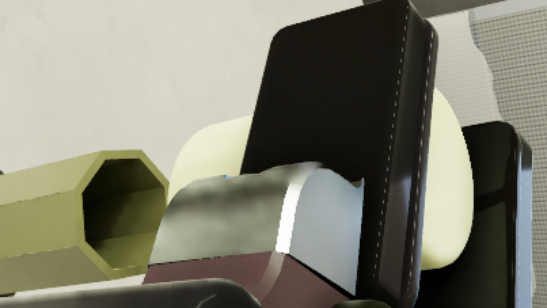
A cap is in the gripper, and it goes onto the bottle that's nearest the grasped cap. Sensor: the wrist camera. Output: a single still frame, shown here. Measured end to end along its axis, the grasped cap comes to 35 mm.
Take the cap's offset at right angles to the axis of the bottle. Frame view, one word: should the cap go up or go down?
up
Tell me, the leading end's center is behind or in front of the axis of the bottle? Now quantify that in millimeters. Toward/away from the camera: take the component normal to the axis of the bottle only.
Behind, 2.3 mm
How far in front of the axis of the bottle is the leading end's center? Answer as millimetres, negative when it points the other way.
-2.3
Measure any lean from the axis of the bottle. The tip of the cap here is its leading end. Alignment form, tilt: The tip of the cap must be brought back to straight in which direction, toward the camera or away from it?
The tip must be brought back 3° away from the camera.
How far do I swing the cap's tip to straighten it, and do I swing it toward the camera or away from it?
3°, away from the camera
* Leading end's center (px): (223, 208)
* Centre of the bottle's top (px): (127, 212)
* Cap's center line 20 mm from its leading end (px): (337, 186)
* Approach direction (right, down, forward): [-0.83, 0.24, 0.50]
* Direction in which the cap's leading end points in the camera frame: [-0.86, 0.25, 0.45]
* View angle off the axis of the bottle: 42°
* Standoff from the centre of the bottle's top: 17.6 mm
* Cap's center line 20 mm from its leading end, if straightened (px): (333, 189)
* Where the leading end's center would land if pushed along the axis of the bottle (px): (139, 222)
